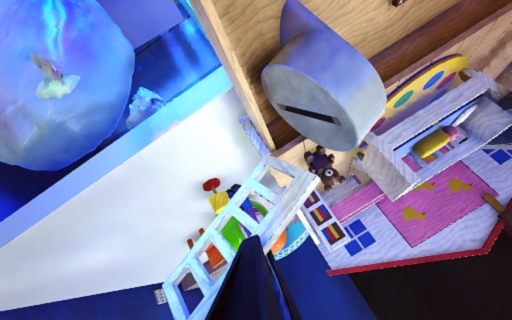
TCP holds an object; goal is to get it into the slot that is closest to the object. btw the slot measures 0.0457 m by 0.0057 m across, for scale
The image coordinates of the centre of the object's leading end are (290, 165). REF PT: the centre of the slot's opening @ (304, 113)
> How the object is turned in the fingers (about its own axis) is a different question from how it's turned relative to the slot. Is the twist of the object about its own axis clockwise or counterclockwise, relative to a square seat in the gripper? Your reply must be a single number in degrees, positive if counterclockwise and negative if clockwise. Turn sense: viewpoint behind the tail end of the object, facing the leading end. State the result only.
2
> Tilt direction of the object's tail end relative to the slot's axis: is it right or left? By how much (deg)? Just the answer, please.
Right, 3°
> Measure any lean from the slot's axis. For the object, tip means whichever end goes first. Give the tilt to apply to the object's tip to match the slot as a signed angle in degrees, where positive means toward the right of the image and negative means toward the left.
+3°
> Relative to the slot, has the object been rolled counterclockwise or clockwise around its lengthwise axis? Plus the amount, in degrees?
Counterclockwise, 1°
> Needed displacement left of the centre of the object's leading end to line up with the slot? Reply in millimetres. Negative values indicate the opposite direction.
14.4
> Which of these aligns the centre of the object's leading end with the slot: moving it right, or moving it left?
Left
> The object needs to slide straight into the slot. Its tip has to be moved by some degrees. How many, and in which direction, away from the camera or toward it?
3 degrees, toward the camera.
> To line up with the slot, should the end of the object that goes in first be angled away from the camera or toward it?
toward
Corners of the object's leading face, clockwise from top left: (266, 153), (317, 174), (321, 179), (270, 158)
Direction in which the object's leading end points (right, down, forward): [0.62, -0.77, 0.18]
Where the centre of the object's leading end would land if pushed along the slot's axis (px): (322, 127)
